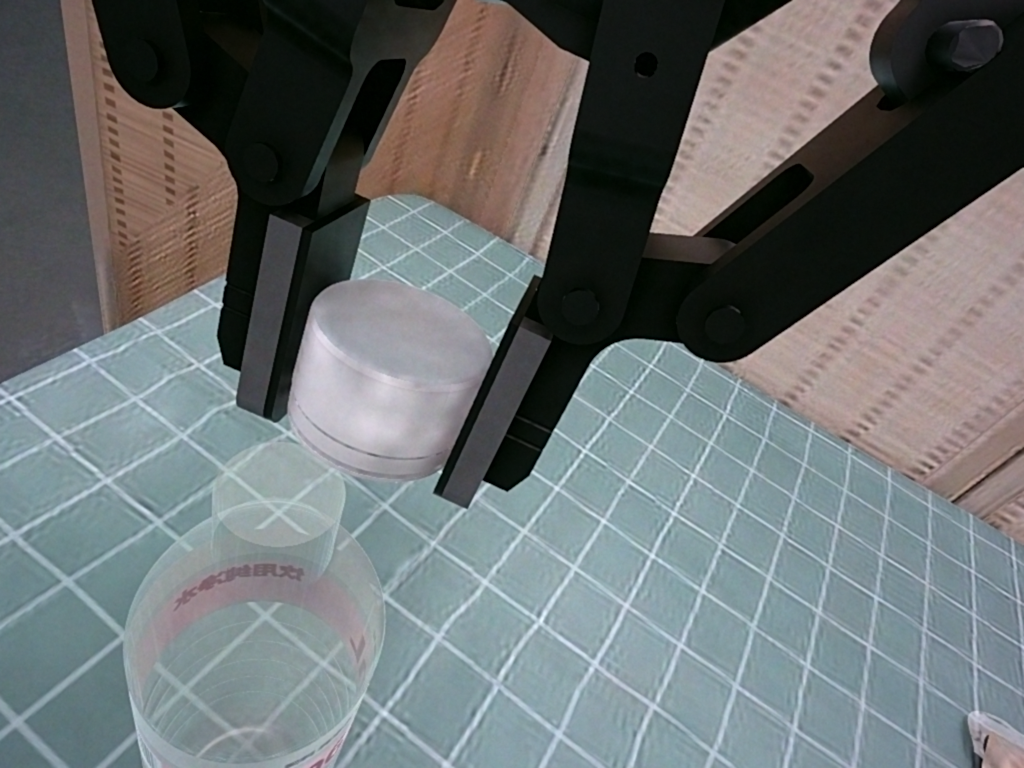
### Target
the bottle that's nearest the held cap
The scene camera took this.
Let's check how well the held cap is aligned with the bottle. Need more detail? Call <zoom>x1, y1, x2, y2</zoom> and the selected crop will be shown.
<zoom>110, 230, 520, 640</zoom>
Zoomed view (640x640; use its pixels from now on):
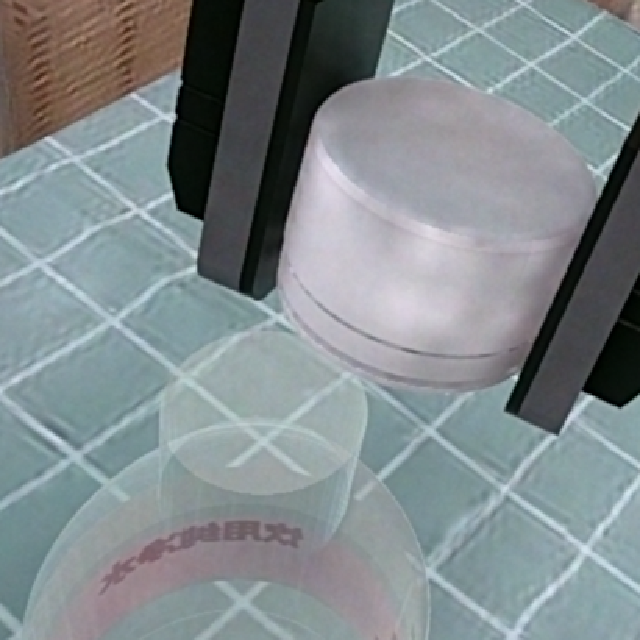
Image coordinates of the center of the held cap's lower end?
x=414, y=298
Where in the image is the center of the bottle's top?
x=267, y=407
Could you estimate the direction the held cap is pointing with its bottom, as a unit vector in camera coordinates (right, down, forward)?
[-0.36, 0.78, 0.52]
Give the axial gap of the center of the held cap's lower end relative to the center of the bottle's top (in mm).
29.1
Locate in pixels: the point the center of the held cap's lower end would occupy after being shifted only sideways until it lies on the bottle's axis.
x=287, y=259
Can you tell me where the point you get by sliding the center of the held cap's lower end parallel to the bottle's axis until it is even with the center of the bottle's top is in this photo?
x=377, y=439
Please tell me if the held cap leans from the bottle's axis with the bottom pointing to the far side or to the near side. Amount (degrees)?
9° to the near side
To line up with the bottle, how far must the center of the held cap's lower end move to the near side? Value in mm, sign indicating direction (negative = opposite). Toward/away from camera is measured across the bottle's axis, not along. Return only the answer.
-2.4
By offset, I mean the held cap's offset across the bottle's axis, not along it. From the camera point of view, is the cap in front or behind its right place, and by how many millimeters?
In front, 2.4 mm
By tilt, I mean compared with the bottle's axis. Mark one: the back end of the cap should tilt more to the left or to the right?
left
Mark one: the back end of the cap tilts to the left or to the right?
right
